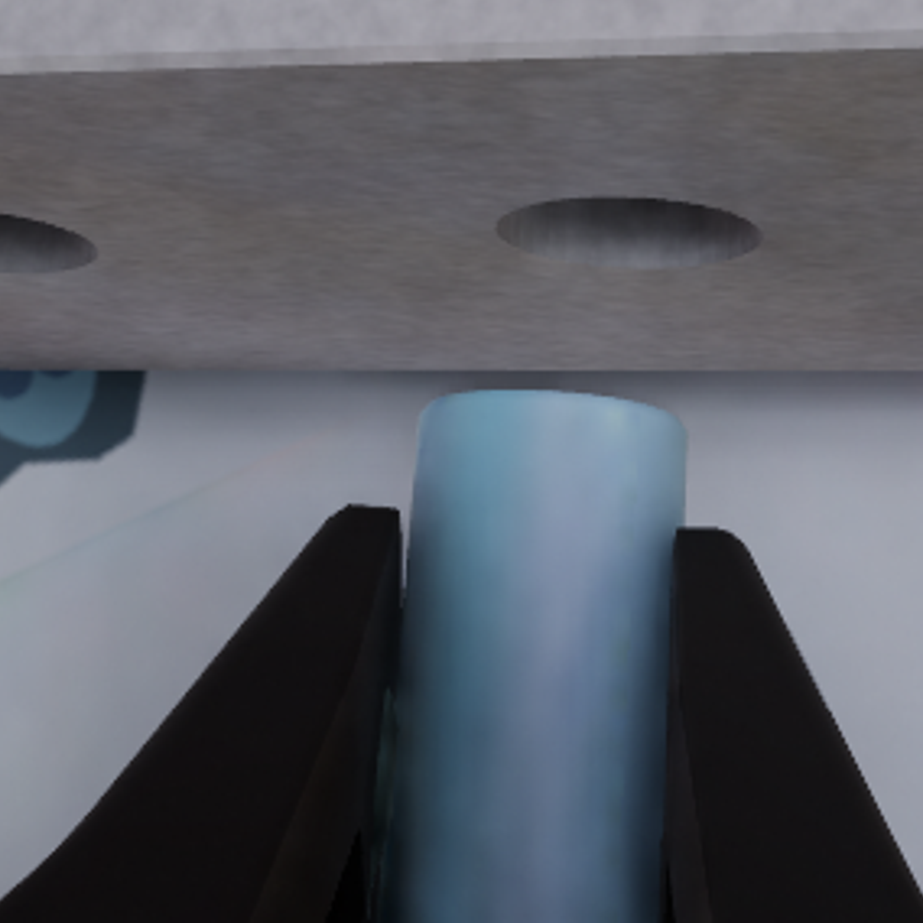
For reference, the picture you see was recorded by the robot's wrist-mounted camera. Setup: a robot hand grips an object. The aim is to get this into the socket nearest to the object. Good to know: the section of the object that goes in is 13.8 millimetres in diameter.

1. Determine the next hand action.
Shift the object 4 mm right and 6 mm to the far side. Then guide it straight in.
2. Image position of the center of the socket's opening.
(628, 234)
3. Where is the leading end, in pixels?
(553, 415)
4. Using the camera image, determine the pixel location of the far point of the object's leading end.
(554, 439)
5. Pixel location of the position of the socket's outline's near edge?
(631, 197)
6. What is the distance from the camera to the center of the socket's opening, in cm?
12.7 cm
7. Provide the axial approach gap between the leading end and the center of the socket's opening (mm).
11 mm
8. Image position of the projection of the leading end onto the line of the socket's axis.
(622, 440)
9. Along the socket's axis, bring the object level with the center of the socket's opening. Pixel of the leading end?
(562, 201)
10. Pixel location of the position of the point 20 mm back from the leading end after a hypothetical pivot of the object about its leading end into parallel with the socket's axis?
(535, 838)
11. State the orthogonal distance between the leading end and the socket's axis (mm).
7 mm
